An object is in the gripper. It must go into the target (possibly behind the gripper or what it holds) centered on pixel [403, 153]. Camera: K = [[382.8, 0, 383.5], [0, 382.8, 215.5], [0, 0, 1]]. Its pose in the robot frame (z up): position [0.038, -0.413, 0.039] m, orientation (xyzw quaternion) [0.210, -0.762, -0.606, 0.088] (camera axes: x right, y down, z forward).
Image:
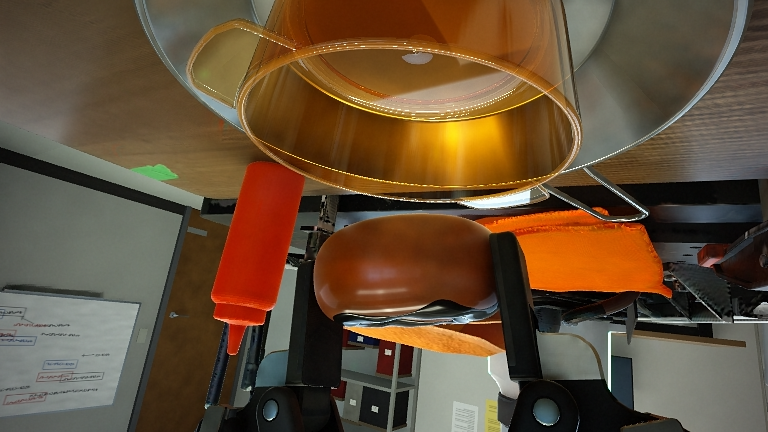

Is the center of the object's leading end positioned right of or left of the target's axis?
right
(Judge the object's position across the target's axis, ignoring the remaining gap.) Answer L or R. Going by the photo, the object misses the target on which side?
R
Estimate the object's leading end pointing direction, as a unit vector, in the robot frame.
[0.08, 0.13, -0.99]
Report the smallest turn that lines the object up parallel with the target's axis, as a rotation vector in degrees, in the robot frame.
[-7, 5, 0]
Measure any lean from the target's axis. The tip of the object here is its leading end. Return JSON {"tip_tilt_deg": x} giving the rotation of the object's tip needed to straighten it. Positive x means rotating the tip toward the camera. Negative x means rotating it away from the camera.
{"tip_tilt_deg": 5}
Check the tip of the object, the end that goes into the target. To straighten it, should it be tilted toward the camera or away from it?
Toward the camera
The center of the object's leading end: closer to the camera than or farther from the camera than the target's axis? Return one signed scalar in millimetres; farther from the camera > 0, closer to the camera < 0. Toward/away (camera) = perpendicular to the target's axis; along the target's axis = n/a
28
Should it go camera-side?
Yes.
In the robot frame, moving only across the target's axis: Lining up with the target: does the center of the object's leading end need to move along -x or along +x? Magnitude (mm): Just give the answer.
17 mm +x
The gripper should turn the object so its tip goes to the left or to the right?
So the tip goes to the right.
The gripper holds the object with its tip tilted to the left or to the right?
The tip is tilted to the left.
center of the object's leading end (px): [411, 233]
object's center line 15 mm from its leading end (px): [412, 279]
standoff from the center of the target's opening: 16 mm
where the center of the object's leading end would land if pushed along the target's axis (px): [416, 188]
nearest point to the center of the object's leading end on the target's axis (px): [396, 209]
